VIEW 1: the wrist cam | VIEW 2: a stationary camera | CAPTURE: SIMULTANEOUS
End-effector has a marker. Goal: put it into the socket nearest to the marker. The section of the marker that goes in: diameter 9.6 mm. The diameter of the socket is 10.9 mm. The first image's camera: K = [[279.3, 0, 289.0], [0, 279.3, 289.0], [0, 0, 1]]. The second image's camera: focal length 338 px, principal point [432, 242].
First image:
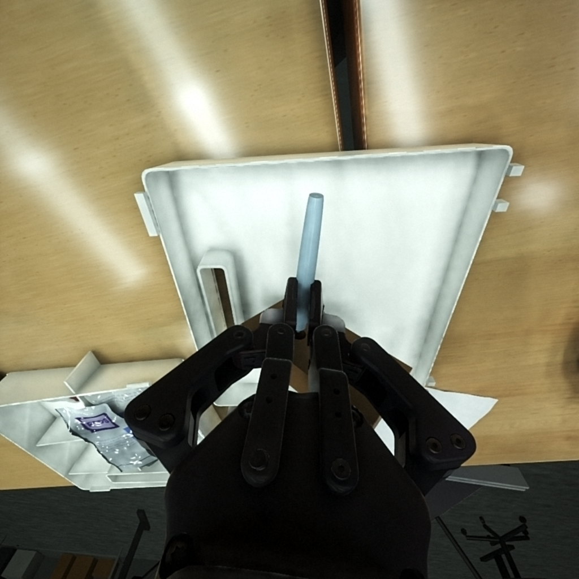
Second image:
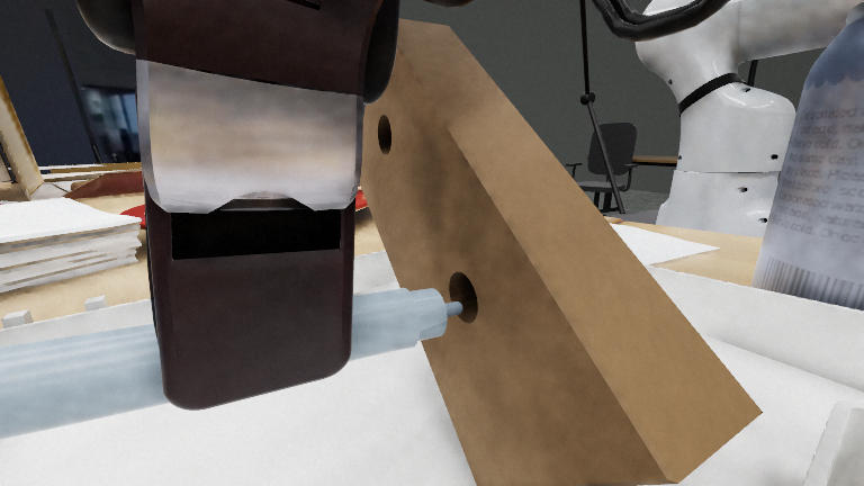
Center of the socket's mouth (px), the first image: [298, 334]
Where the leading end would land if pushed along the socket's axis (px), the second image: [462, 306]
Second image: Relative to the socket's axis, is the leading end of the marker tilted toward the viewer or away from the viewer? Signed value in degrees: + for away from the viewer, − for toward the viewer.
4
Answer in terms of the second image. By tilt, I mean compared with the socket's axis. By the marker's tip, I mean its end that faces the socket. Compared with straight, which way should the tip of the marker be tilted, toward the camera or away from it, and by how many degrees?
Toward the camera, 4°
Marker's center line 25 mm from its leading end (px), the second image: [343, 329]
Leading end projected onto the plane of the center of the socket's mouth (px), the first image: [298, 332]
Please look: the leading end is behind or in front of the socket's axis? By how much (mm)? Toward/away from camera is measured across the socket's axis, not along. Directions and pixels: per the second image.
1.0 mm behind
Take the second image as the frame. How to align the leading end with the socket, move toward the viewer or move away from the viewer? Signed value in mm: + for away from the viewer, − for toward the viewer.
-1.0
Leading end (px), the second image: [461, 307]
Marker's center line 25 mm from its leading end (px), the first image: [301, 306]
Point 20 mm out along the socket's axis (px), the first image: [301, 312]
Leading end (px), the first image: [298, 331]
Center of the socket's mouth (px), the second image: [462, 297]
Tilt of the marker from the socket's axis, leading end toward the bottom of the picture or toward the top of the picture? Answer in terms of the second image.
Down
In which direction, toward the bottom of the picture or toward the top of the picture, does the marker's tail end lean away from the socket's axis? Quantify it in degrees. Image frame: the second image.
5° up
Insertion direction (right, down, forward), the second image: [0.88, -0.16, 0.44]
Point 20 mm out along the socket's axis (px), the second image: [370, 322]
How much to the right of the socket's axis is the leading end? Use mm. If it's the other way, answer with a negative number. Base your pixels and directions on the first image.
-0.3
